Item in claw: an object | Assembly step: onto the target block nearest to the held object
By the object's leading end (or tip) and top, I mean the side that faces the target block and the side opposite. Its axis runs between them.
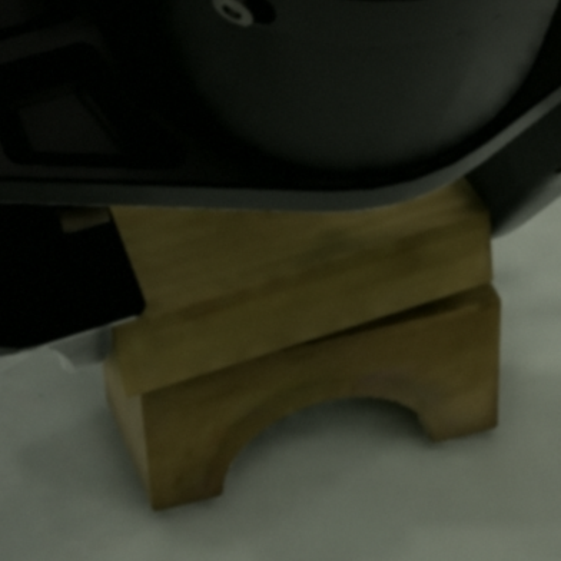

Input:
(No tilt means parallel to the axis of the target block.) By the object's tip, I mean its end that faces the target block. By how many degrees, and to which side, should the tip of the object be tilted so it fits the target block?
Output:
4° to the left
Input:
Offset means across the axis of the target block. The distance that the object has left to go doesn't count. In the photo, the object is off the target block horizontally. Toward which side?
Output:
The left side
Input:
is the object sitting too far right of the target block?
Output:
no
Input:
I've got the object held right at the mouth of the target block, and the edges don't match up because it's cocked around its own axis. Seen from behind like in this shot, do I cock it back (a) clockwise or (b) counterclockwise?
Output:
a
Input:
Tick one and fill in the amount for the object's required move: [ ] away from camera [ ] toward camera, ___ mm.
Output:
Away from camera, 6.6 mm
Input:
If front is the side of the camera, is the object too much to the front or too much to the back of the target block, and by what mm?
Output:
Too much to the front, 6.6 mm.
